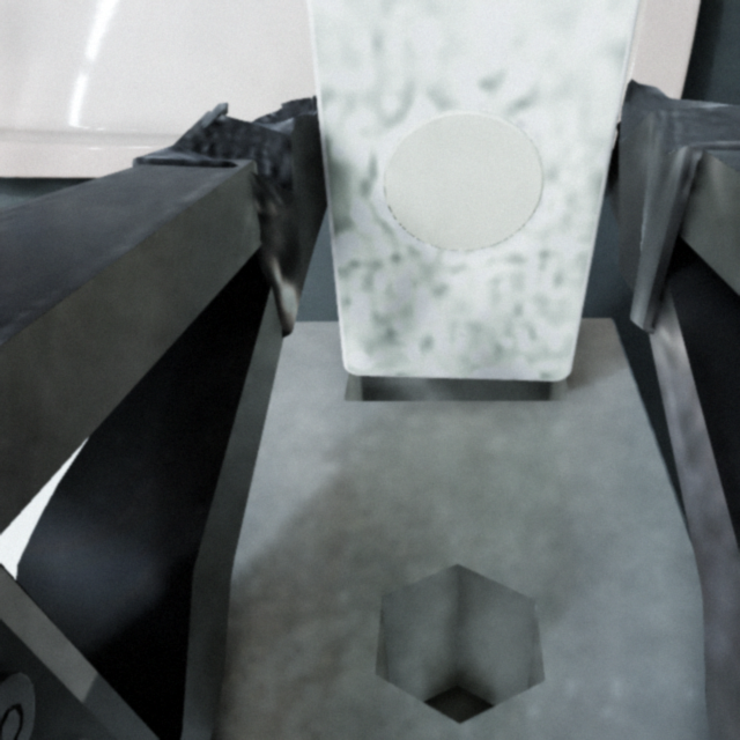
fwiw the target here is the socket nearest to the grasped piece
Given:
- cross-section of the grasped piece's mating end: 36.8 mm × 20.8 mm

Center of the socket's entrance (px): [455, 365]
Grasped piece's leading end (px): [456, 336]
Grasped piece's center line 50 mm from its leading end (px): [463, 45]
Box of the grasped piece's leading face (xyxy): [345, 296, 568, 383]
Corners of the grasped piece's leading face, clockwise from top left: [359, 296], [558, 299], [568, 383], [345, 377]
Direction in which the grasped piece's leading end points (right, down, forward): [0.07, 0.70, 0.71]
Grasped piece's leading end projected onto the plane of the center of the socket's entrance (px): [456, 364]
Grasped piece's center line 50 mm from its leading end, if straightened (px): [456, 23]
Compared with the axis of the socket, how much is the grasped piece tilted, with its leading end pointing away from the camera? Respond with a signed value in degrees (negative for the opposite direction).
11
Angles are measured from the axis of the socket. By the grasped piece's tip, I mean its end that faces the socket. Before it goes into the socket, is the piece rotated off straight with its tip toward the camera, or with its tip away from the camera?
It's rotated with its tip away from the camera.
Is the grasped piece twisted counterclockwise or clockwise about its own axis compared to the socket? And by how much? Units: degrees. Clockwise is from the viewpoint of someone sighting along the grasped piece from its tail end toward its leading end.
Clockwise, 2°
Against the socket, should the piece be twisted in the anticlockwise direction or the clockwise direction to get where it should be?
anticlockwise
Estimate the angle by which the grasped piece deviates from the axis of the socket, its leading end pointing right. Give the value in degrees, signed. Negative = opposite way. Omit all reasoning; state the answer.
-1
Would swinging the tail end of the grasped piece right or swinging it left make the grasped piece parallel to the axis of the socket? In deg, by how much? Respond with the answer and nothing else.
Left, 1°
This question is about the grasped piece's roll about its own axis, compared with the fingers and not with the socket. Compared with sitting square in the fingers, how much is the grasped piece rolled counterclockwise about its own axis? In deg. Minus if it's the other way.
-1
